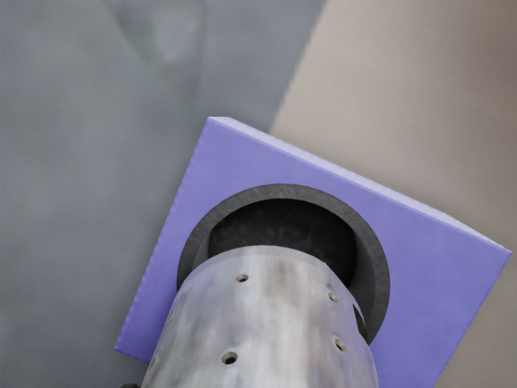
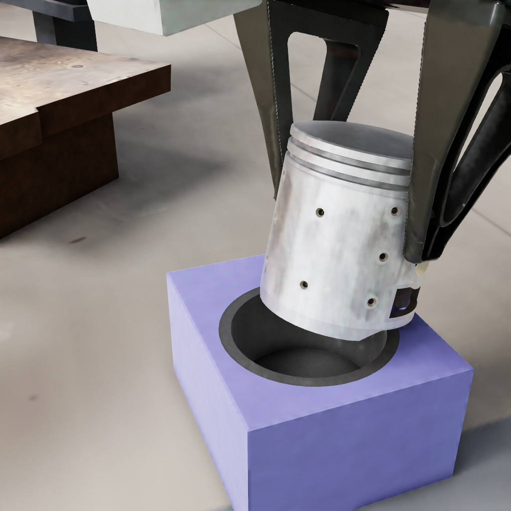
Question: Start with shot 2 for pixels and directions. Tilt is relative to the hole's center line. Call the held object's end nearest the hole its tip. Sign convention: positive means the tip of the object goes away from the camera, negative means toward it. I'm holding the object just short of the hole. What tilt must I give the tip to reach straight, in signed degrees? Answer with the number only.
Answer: 10

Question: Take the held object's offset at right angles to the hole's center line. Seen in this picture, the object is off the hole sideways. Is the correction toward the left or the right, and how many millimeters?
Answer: Toward the left, 8.7 mm

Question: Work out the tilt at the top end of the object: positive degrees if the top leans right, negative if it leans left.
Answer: +9°

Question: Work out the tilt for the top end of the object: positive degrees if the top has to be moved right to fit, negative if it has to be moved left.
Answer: -9°

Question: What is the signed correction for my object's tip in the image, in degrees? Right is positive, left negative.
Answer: 9°

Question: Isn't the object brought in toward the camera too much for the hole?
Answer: No

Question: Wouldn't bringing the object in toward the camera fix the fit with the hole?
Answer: Yes

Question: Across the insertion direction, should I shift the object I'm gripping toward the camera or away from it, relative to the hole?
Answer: I should shift it toward the camera.
